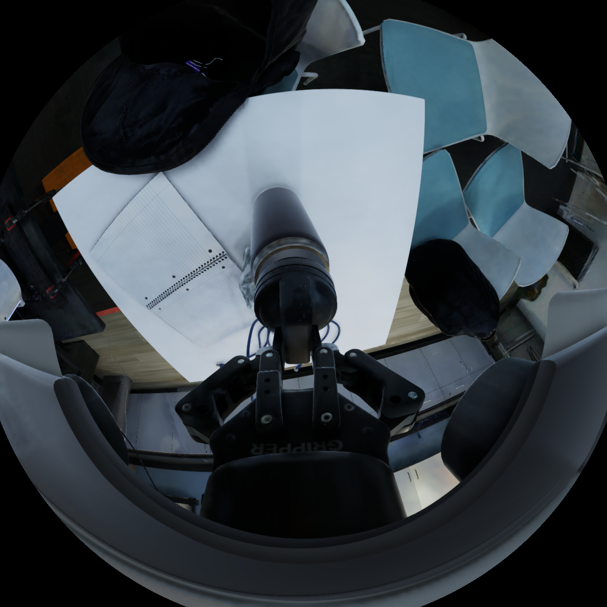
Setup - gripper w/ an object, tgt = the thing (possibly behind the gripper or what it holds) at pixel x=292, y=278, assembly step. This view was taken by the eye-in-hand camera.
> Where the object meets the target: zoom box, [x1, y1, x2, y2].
[230, 200, 390, 360]
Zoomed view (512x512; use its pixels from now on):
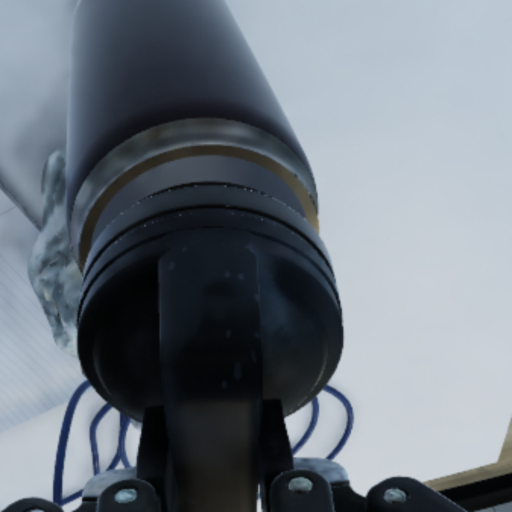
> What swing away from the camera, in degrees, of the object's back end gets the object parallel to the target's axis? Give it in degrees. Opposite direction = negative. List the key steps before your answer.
Leading end at [207, 274]
50 mm back along its center line: [212, 394]
If it were straight, that would be at [235, 393]
The difference has a component of 3.6 px nearer to the camera
At about 2.38 px/mm, that's 3.6 / 2.38 = 1.5 mm
Its back end leans asin(1.5 / 50) = 2° that way, so its leading end points further from the camera
Answer: 2
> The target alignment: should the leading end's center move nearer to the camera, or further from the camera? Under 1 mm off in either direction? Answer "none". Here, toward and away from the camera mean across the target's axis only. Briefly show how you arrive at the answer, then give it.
Leading end at [207, 274], target at [201, 250]
Gap along the axis ≈ 6.0 mm
Pushed straight in, it lands at [205, 262]
Its miss has a component of 12.8 px further from the camera
Scale that way ≈ 2.41 px/mm
Offset = 12.8 / 2.41 = 5.3 mm
Answer: Nearer
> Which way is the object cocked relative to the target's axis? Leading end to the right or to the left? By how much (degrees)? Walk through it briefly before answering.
Leading end at [207, 274]
50 mm back along its center line: [212, 394]
If it were straight, that would be at [235, 393]
The difference has a component of 23.0 px to the left
At about 3.74 px/mm, that's 23.0 / 3.74 = 6.1 mm
Its back end leans asin(6.1 / 50) = 7° that way, so its leading end points to the right
Answer: 7 deg right
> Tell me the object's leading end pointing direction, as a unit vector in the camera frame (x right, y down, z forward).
[-0.05, -0.70, 0.72]
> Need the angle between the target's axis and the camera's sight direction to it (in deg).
39
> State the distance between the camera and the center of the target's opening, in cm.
22.9 cm
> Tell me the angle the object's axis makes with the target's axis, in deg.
7
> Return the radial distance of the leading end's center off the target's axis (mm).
5.3
